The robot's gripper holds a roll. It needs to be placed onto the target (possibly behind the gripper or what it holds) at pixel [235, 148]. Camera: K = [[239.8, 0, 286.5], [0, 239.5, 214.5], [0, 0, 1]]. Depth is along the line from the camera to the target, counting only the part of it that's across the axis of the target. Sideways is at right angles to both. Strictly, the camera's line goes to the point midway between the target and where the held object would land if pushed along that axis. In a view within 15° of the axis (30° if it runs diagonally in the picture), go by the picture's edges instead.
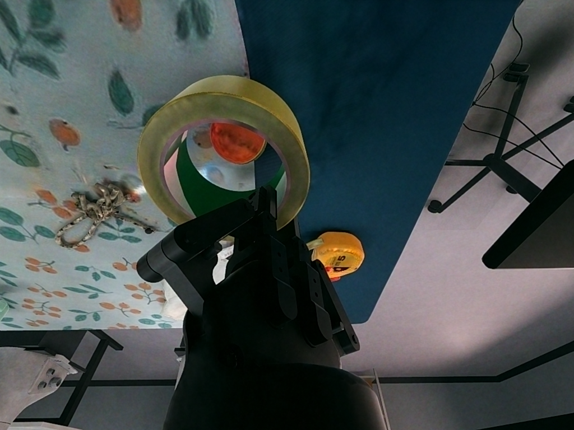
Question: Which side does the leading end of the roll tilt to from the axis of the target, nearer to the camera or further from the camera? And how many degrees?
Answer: 4° further

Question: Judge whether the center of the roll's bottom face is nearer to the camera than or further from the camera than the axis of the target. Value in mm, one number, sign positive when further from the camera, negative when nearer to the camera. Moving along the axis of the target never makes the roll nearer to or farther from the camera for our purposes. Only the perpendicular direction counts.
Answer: -1.7

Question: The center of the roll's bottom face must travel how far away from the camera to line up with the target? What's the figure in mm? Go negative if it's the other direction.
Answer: 1.7

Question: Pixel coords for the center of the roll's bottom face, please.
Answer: x=236, y=151

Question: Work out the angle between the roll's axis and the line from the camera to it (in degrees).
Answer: 26

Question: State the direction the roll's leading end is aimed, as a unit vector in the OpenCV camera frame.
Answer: [-0.04, -0.63, 0.78]

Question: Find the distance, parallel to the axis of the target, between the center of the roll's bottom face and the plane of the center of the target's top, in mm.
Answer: 6.3 mm

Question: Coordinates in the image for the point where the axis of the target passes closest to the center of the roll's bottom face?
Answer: x=233, y=152

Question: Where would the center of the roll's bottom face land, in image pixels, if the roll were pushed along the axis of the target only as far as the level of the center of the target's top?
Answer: x=237, y=147

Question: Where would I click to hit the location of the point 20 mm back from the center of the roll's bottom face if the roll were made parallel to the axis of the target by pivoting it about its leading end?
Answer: x=232, y=164
